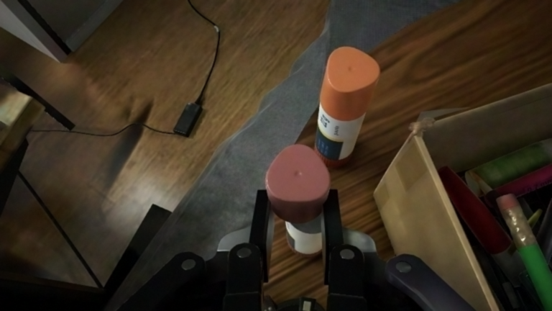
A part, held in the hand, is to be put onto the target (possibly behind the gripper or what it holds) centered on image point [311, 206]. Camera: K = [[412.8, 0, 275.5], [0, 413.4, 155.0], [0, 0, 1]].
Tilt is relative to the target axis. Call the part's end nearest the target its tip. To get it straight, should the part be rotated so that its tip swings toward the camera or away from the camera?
Away from the camera
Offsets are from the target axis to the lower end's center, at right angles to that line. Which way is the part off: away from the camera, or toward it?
away
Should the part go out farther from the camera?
No
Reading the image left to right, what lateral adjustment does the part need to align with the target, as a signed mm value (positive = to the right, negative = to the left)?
+7 mm
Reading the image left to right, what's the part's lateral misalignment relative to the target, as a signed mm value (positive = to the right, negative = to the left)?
-7 mm
